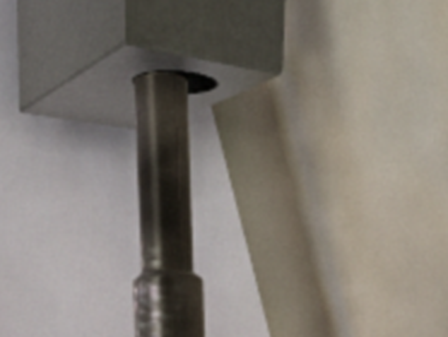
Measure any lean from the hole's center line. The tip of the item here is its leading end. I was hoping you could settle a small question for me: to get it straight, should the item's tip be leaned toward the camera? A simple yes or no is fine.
Yes

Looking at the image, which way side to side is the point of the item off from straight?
Left

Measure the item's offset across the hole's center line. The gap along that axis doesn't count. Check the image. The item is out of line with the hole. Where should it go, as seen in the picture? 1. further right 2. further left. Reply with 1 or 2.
1

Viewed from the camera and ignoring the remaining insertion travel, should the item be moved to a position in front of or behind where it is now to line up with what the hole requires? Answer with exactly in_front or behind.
behind

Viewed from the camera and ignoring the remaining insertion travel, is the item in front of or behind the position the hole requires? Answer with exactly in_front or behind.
in_front

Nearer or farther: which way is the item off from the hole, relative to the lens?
Nearer
